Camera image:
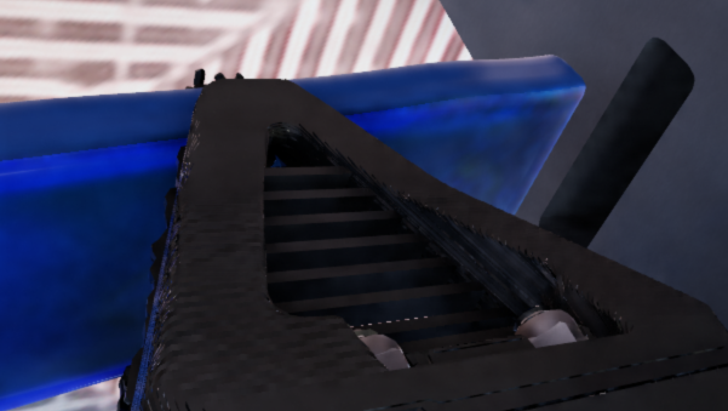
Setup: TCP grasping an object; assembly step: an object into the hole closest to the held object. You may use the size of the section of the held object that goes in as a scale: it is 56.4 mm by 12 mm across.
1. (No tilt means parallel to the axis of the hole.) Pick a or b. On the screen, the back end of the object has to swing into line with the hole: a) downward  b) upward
b
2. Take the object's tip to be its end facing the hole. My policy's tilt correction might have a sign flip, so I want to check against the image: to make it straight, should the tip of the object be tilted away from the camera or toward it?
The tip should be tilted toward the camera.
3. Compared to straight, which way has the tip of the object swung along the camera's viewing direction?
Away from the camera
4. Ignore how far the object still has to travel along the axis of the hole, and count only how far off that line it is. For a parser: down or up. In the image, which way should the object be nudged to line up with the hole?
up
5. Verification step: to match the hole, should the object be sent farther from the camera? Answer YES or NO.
NO
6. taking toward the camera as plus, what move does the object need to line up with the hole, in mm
+3 mm
